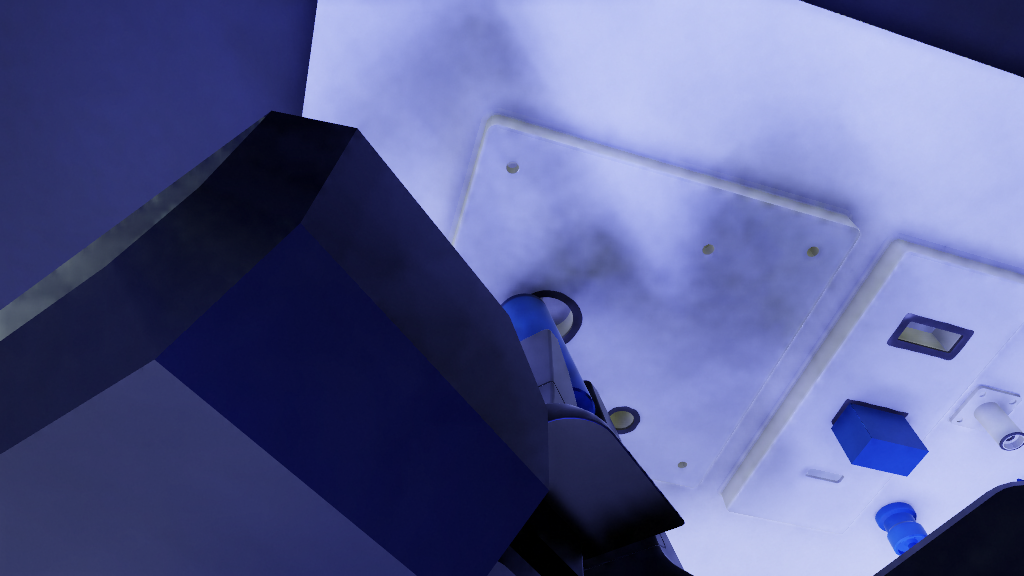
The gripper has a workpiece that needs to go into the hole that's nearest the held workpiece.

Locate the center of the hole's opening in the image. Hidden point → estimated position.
(545, 320)

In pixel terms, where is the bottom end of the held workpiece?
(521, 316)

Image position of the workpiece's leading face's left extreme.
(495, 320)

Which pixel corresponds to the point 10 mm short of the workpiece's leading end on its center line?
(528, 333)

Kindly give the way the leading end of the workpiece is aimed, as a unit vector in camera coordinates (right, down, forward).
[-0.18, -0.43, 0.88]

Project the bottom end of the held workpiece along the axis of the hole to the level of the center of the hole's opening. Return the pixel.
(521, 311)

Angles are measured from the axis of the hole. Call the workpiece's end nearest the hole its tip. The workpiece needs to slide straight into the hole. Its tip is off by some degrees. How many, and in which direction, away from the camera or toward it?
5.5 degrees, away from the camera.

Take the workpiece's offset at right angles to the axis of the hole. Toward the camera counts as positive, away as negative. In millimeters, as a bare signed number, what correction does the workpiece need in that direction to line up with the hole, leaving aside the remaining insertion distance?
-4.0

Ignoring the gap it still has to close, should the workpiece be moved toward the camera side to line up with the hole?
No

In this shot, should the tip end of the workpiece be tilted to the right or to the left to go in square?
It should be tilted to the right.
